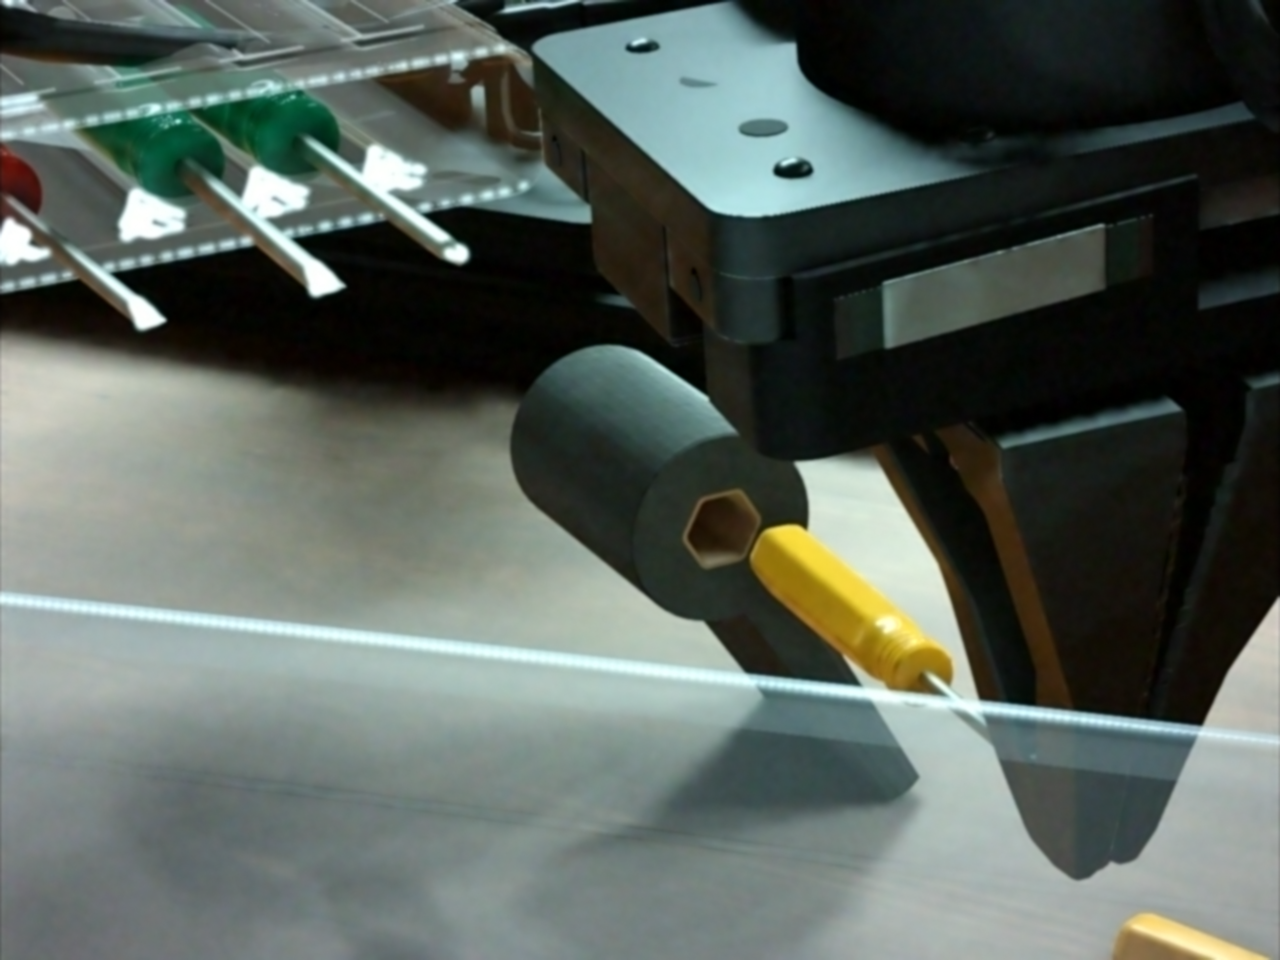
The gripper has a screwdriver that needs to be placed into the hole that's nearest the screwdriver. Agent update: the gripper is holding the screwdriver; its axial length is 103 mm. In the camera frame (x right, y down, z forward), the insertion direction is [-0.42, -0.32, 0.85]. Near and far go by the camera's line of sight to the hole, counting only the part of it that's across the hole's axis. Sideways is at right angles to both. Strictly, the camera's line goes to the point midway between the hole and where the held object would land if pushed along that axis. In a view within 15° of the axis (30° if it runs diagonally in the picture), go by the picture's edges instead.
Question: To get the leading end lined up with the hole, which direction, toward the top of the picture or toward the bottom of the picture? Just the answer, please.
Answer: down
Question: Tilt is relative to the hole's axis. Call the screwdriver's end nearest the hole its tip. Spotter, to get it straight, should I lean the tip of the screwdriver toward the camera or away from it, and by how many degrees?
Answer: Toward the camera, 6°
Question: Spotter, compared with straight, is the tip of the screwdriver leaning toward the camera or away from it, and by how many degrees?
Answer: Away from the camera, 6°
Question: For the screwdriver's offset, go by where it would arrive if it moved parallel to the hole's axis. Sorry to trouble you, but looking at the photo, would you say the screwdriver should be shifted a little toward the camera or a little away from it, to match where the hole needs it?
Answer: away
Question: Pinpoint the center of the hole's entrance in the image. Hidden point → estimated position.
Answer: [722, 529]
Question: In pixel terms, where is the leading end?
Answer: [777, 552]
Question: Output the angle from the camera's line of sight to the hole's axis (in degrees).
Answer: 33°
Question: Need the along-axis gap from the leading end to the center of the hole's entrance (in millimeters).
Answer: 17 mm
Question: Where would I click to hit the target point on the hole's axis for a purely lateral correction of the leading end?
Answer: [776, 569]
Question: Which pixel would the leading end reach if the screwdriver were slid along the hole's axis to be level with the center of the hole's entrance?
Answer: [722, 512]
